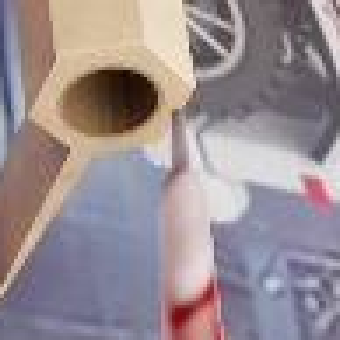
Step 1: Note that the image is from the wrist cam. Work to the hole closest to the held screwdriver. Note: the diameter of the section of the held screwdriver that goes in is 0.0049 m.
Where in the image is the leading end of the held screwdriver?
[177, 111]
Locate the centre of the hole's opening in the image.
[110, 102]
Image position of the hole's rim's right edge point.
[158, 95]
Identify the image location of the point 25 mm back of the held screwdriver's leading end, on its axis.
[189, 298]
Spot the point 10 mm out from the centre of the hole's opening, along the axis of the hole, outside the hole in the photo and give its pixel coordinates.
[120, 177]
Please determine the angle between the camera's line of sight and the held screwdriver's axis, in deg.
46°
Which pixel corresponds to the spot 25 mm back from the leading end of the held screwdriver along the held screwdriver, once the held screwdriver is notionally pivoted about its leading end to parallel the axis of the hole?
[207, 307]
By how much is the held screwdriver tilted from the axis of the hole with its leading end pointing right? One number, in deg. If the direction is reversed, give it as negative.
4
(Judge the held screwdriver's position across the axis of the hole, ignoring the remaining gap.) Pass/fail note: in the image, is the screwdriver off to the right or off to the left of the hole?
Off to the right
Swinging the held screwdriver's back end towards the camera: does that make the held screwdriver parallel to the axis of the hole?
no
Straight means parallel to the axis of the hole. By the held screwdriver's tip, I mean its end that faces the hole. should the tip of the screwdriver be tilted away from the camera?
no
